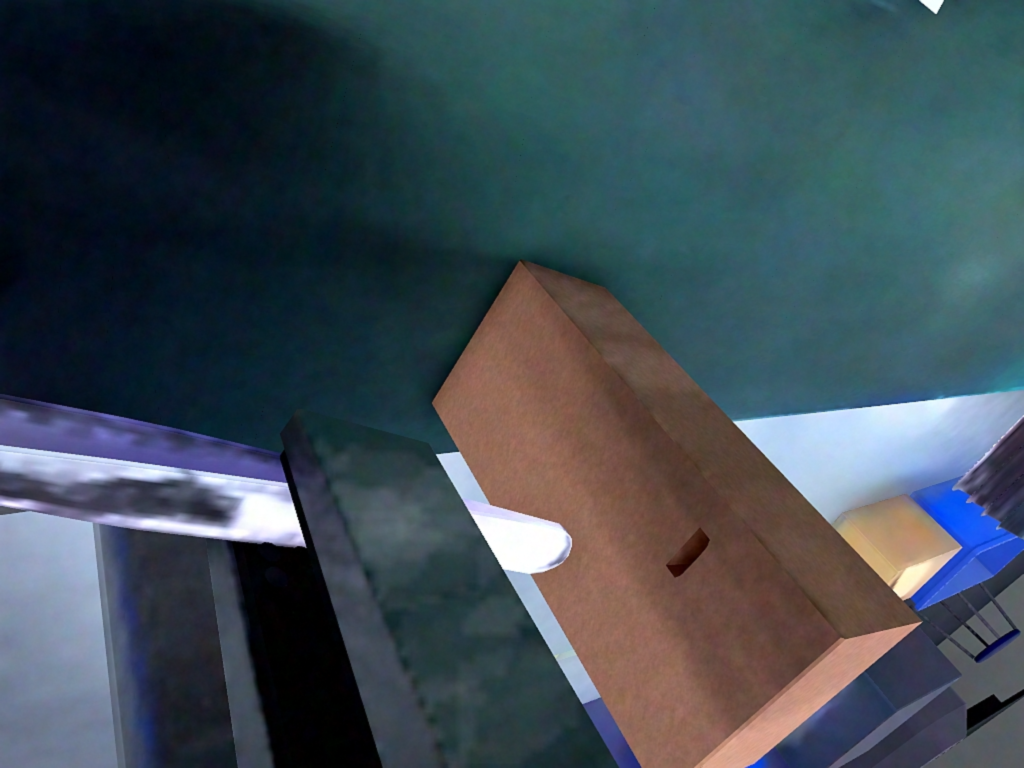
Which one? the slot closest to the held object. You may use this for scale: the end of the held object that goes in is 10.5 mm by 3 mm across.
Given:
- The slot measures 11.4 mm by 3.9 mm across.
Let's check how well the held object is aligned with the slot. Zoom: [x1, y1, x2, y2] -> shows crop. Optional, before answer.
[400, 380, 740, 720]
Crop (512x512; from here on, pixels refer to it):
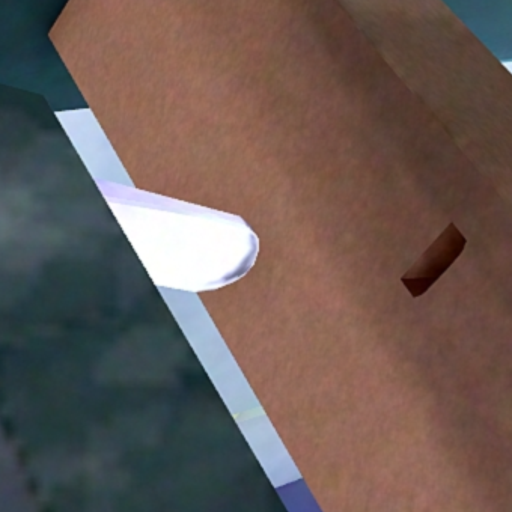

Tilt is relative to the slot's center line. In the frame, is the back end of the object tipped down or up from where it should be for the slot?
up

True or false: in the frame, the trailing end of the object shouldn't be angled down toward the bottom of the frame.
False

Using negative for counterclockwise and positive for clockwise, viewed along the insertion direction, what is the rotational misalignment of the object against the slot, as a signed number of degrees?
-2°

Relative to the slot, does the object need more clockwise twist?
Yes.

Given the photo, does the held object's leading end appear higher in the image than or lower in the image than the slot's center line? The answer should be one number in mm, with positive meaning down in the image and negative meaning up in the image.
-0.9

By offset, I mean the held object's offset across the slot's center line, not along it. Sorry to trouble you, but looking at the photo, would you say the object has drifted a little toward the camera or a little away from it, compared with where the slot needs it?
away

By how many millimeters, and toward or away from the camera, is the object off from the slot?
5.8 mm away from the camera.

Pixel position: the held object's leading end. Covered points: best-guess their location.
[245, 261]

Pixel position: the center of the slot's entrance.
[434, 262]

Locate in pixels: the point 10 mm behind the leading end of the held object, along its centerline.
[184, 249]

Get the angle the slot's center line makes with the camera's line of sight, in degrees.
34

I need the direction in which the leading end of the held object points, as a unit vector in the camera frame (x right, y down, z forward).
[0.72, 0.27, 0.64]

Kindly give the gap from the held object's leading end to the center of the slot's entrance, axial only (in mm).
29.8

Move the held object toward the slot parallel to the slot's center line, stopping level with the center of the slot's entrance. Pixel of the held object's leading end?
[397, 256]
